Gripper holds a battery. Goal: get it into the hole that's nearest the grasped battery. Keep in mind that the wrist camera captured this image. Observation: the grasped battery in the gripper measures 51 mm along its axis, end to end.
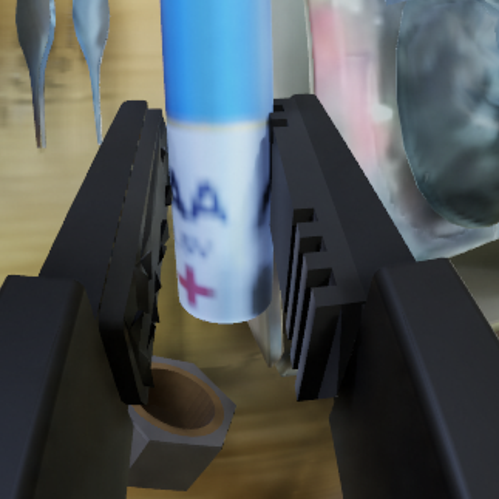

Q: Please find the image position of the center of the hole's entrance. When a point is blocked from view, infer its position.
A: (174, 397)

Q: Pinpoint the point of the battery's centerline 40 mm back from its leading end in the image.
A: (218, 54)

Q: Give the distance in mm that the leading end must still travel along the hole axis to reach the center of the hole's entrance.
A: 30.1 mm

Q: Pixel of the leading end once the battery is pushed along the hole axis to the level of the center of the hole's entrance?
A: (156, 414)

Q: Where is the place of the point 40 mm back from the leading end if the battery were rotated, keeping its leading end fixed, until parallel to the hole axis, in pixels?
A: (340, 77)

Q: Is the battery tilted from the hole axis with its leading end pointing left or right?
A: Right

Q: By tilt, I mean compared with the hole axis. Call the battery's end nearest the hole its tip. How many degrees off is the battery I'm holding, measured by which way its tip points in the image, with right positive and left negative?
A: 24°

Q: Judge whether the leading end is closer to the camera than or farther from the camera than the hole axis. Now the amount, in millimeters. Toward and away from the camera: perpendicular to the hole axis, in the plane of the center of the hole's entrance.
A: Closer, 7.5 mm

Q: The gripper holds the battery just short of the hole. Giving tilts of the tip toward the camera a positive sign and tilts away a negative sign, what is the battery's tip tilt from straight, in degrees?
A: -14°

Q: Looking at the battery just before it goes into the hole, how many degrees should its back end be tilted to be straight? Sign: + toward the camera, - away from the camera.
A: -14°
